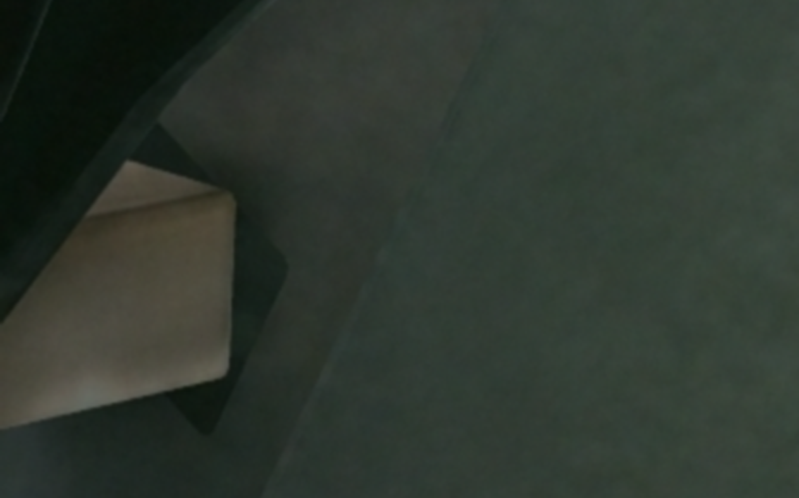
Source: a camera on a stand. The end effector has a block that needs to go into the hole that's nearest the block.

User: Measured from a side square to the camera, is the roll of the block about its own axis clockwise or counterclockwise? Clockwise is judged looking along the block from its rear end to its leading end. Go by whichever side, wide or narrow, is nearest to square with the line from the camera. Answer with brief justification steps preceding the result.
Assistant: Across its leading end, its midline runs from (126, 343) to (132, 157)
Square to the camera, that would run from (149, 345) to (110, 156)
So it's rolled about 20° clockwise
Final answer: Clockwise
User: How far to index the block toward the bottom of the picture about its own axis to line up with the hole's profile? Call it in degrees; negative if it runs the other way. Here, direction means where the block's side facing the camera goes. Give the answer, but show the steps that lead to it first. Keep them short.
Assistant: Across its leading end, its midline runs from (126, 343) to (132, 157)
Matched to the hole, that would run from (99, 326) to (160, 174)
So it's rolled about 25° toward the top of the picture
Final answer: +25
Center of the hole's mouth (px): (152, 248)
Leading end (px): (129, 250)
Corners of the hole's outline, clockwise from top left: (97, 57), (292, 264), (208, 442), (18, 233)
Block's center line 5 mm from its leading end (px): (82, 260)
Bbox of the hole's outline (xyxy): [18, 57, 292, 442]
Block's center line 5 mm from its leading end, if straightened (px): (81, 255)
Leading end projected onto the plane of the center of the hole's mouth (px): (150, 249)
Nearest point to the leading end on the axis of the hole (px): (131, 250)
